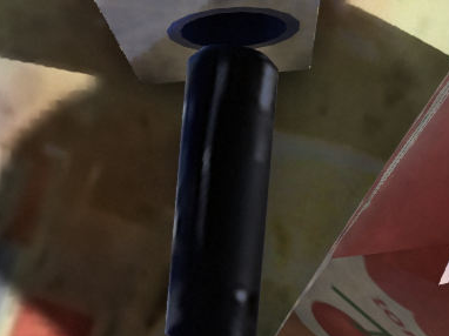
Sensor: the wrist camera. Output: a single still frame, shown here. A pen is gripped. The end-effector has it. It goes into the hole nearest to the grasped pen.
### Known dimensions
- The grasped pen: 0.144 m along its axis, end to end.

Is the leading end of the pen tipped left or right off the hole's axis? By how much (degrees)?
right, 8°

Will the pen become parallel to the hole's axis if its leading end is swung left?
yes

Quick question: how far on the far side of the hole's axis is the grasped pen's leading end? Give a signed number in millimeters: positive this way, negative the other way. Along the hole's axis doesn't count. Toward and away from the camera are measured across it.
-6

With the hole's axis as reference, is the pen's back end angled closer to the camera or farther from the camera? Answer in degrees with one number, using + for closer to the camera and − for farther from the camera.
1

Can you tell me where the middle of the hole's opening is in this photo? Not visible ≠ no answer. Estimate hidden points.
x=233, y=30

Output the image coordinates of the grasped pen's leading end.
x=233, y=54

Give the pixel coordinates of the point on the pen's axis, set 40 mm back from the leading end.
x=212, y=277

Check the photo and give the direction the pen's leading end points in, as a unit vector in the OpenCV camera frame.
[0.09, -1.00, 0.00]

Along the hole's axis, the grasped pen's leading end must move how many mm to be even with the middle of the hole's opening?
7 mm

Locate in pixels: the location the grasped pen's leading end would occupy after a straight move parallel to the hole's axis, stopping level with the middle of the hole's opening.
x=231, y=15
